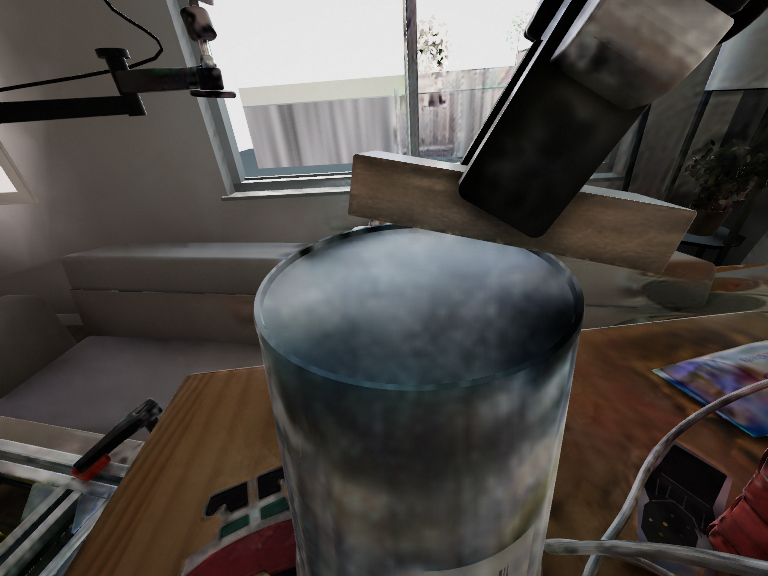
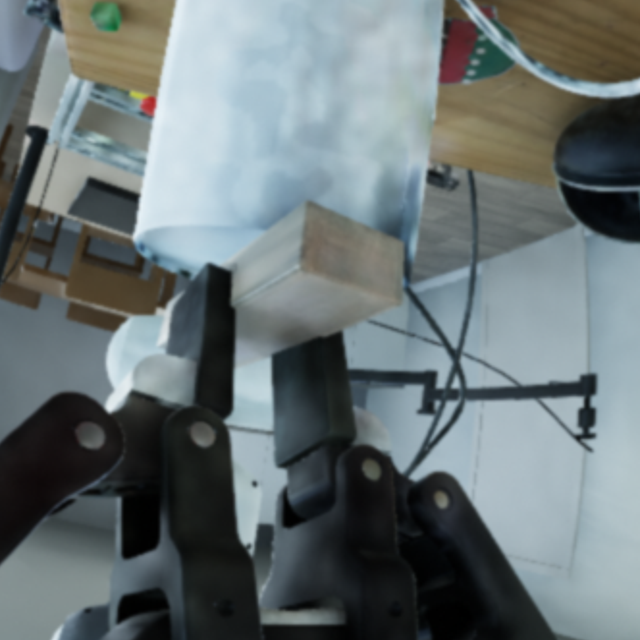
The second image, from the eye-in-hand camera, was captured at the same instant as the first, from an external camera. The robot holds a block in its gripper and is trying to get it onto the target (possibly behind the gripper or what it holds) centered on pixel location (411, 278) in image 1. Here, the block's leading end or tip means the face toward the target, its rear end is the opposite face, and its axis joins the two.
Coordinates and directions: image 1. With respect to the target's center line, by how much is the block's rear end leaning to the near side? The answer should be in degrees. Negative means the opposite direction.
-6
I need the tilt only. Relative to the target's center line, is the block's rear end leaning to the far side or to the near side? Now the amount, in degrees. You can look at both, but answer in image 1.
6° to the far side
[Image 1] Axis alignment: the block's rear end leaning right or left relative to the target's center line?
Right
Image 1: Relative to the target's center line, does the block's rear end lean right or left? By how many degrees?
11° right
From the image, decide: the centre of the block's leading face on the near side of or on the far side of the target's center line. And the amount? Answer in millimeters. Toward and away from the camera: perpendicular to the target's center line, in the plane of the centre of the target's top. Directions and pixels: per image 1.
11.6 mm to the far side
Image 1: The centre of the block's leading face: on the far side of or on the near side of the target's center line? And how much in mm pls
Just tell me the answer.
11.6 mm to the far side
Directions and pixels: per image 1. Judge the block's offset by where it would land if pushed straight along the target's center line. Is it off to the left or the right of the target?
right
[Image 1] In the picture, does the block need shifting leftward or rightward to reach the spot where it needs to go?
It needs shifting leftward.
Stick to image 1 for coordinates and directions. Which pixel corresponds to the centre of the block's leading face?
(490, 230)
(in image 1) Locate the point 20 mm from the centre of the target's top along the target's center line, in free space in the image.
(409, 206)
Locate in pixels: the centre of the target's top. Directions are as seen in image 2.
(271, 266)
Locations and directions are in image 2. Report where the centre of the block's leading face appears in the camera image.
(265, 279)
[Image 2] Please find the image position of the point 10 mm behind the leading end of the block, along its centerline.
(259, 315)
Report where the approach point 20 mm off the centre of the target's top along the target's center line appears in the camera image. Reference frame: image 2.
(260, 331)
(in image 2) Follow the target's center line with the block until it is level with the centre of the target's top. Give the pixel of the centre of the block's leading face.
(270, 243)
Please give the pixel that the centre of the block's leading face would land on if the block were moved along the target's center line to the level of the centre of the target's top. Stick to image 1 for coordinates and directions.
(487, 261)
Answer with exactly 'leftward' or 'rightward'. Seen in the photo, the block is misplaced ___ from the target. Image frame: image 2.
leftward
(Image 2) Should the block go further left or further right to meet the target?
right
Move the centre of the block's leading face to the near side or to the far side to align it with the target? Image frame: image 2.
Far side
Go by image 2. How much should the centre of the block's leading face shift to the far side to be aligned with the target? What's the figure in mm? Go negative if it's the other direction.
23.8
